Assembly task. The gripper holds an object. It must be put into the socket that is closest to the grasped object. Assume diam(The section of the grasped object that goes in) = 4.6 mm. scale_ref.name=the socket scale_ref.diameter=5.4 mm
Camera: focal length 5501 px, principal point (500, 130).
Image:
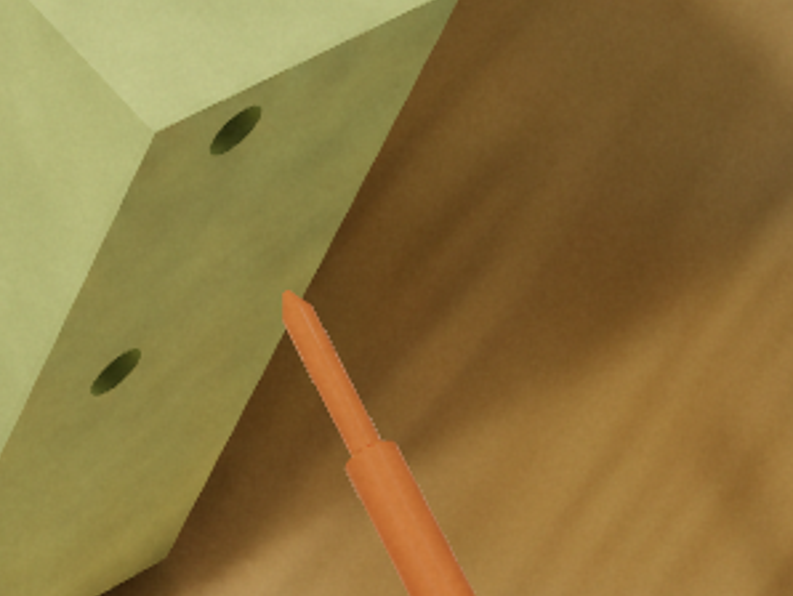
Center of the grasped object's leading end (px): (286, 292)
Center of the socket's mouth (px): (235, 130)
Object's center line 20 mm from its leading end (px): (398, 511)
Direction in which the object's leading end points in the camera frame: [-0.44, -0.83, 0.33]
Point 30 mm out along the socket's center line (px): (490, 398)
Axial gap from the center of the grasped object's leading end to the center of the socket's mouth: 11 mm
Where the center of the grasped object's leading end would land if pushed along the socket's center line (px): (191, 191)

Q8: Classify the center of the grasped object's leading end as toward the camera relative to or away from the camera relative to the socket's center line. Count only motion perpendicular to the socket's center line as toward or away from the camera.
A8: Away

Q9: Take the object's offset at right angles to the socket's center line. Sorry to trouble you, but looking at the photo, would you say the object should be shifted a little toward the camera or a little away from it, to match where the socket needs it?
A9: toward

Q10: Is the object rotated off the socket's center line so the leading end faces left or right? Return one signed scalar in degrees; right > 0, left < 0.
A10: 15

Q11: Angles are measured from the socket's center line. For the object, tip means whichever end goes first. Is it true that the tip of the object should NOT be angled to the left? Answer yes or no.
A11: no
